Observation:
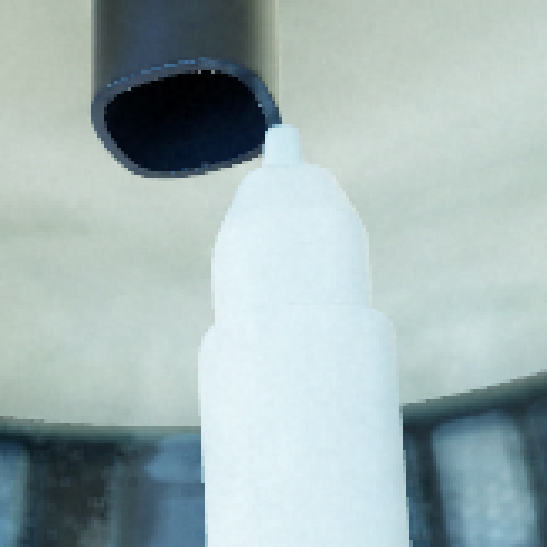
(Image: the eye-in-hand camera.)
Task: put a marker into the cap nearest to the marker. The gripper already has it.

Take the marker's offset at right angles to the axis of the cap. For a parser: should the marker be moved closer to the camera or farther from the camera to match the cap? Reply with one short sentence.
It should be moved closer to the camera.
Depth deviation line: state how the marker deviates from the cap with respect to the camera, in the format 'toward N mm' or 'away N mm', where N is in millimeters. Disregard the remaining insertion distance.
away 1.9 mm
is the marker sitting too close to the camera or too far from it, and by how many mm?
too far from the camera, 1.9 mm
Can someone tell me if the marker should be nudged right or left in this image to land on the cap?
It should be nudged left.
